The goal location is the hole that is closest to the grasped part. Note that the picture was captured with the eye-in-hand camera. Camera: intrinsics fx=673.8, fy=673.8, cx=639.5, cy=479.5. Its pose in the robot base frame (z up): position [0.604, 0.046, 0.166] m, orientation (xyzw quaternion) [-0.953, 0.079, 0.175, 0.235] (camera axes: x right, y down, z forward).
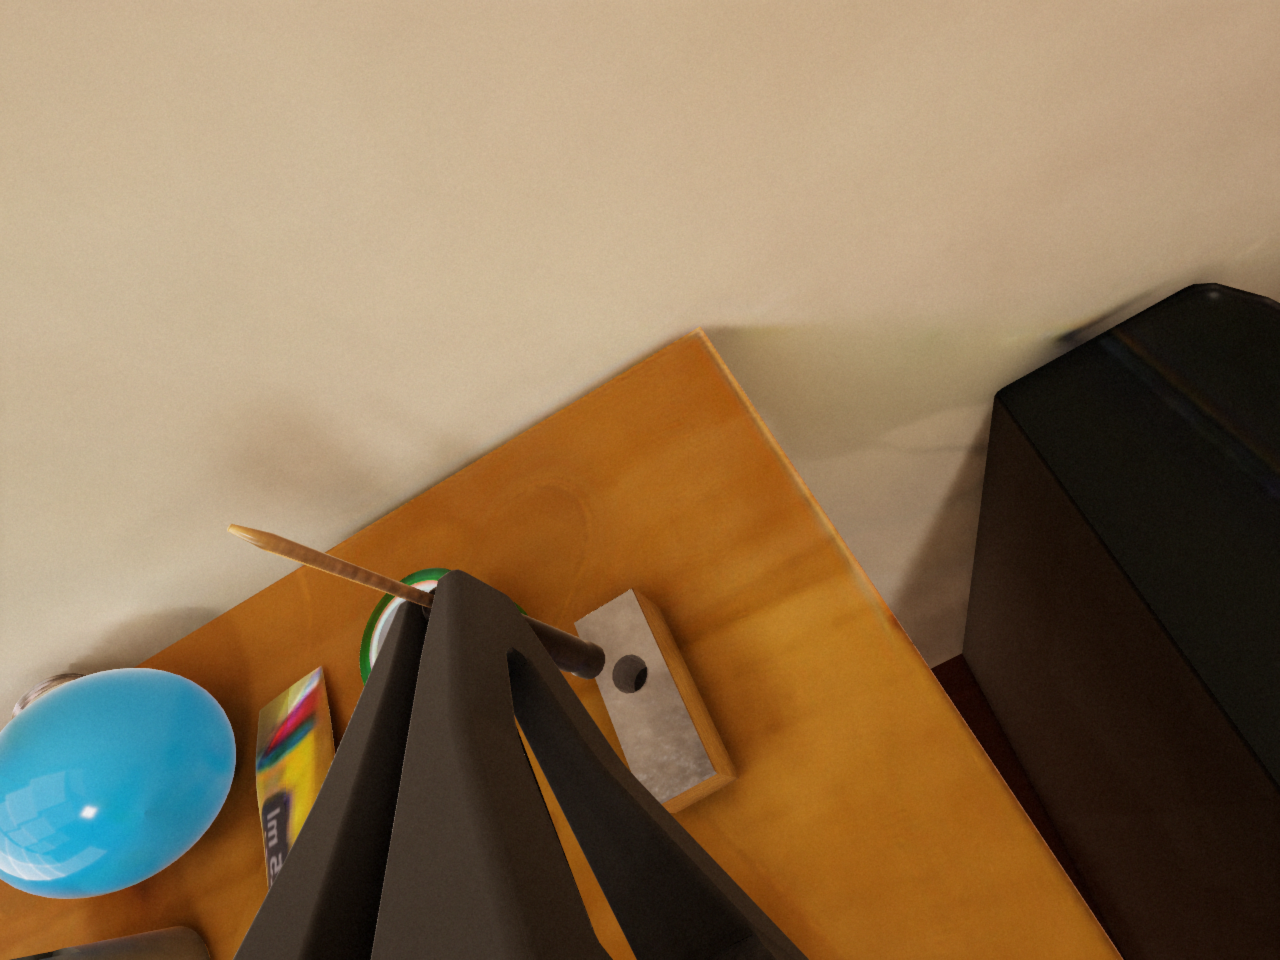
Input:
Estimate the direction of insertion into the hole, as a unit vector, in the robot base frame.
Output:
[0.00, 0.00, -1.00]

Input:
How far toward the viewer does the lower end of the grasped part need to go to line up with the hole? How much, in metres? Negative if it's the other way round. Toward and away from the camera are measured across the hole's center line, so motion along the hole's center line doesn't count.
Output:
0.0001

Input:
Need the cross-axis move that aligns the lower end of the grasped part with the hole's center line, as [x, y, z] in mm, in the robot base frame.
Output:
[0.7, 0.9, 0.0]

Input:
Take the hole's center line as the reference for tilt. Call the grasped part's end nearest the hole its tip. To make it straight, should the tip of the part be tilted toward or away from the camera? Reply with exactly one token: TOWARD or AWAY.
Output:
AWAY

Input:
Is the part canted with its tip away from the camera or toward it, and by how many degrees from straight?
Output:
Tip toward the camera, 6°

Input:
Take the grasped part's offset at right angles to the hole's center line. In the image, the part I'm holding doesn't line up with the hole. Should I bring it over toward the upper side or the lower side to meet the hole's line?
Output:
upper

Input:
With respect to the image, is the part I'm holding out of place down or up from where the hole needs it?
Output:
down
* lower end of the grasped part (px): [591, 661]
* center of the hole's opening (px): [629, 673]
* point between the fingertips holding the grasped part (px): [455, 598]
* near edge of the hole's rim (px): [645, 681]
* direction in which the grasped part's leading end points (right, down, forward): [0.47, 0.41, 0.78]
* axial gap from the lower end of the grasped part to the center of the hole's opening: 0.0191 m
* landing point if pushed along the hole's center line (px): [627, 678]
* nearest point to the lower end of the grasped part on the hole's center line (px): [594, 657]
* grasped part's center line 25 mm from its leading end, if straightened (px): [531, 634]
